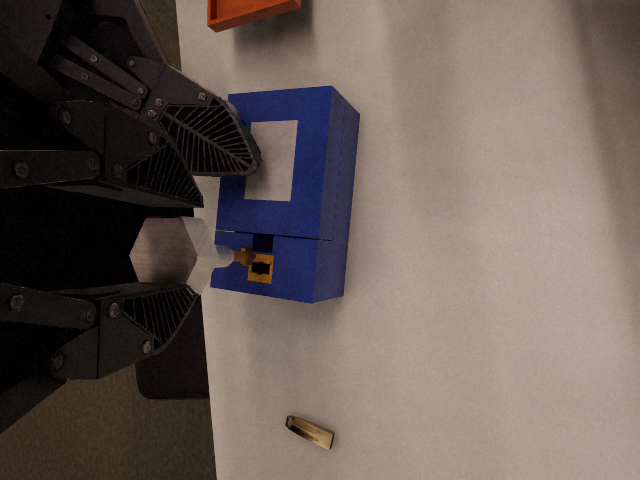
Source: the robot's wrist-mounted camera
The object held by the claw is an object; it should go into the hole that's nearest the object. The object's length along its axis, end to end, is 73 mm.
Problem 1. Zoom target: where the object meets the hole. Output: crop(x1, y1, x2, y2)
crop(200, 210, 300, 310)
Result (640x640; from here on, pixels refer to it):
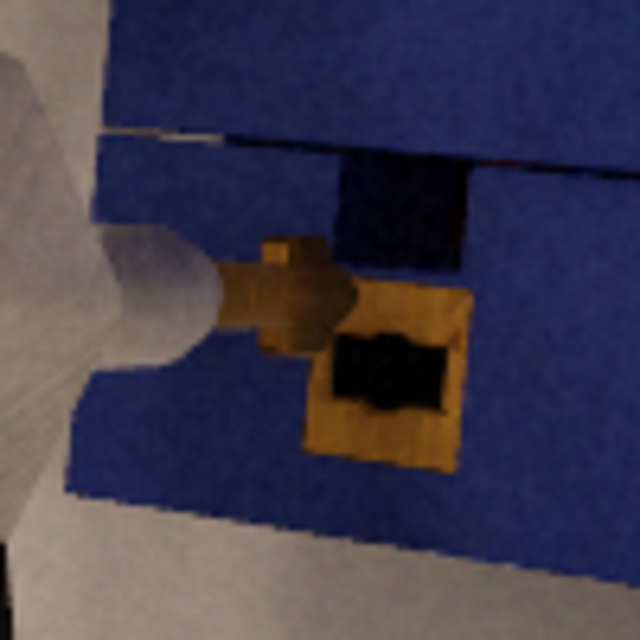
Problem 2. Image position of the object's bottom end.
(346, 294)
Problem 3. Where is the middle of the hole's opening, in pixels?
(385, 371)
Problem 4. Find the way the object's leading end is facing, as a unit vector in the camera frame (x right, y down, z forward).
[0.42, 0.03, 0.91]
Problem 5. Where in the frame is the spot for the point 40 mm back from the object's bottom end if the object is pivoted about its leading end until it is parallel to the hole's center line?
(70, 290)
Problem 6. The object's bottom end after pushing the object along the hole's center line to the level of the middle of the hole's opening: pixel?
(399, 295)
